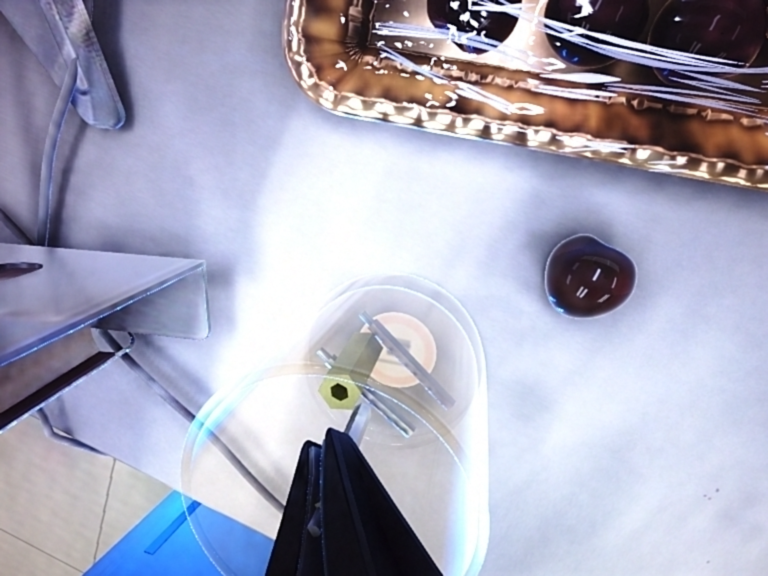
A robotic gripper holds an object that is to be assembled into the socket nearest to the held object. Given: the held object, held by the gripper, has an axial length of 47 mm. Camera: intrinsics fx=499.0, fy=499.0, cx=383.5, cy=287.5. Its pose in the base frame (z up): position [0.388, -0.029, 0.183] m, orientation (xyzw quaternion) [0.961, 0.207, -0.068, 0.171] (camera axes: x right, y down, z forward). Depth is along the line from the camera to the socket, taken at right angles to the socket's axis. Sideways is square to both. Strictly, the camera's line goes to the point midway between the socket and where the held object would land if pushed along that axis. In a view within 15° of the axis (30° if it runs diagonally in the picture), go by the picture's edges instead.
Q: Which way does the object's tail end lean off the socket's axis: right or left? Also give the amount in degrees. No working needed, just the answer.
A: right, 1°
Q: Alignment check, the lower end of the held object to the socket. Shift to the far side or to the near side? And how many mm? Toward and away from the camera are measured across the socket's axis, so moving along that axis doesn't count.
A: far side, 5 mm
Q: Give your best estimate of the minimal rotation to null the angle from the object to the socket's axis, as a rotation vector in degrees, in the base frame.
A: [-1, -1, 0]
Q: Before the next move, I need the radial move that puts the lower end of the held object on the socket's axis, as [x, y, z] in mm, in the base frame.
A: [-9.6, -5.0, 0.0]
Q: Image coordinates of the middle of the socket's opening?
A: (339, 392)
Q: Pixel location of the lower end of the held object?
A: (363, 410)
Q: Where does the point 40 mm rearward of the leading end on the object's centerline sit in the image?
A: (323, 506)
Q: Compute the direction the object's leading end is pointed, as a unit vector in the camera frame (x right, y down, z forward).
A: [0.19, -0.32, 0.93]
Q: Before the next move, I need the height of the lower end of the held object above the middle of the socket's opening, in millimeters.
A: 11 mm
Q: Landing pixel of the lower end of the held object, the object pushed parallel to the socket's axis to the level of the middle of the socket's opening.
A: (371, 392)
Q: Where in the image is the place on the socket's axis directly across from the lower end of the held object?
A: (329, 409)
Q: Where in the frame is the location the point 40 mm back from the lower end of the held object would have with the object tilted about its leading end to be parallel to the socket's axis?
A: (321, 503)
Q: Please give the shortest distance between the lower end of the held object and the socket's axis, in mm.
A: 11 mm
